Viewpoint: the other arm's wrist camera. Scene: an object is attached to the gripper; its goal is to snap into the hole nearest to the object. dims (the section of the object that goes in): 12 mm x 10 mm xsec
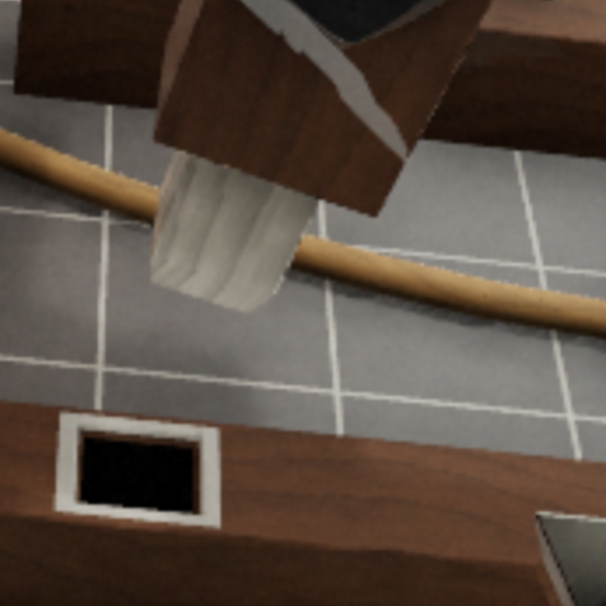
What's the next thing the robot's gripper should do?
Swing the object's top 11° to the left, pivoting on its bottom. Twist it 5° anticlockwise, as seen from its top. Move the object 2.5 mm to the left and 2.9 mm further from the camera. Then slide it straight in.

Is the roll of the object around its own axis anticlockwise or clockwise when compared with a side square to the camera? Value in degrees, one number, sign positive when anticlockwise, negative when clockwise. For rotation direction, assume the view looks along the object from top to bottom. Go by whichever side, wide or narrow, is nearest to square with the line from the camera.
11
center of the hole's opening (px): [138, 468]
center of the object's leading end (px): [202, 272]
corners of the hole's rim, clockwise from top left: [80, 427], [198, 439], [199, 511], [76, 499]
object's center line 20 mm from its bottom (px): [288, 77]
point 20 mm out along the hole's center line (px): [167, 317]
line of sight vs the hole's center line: 48°
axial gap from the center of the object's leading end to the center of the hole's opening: 27.7 mm
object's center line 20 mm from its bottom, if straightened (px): [245, 66]
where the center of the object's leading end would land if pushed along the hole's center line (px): [157, 490]
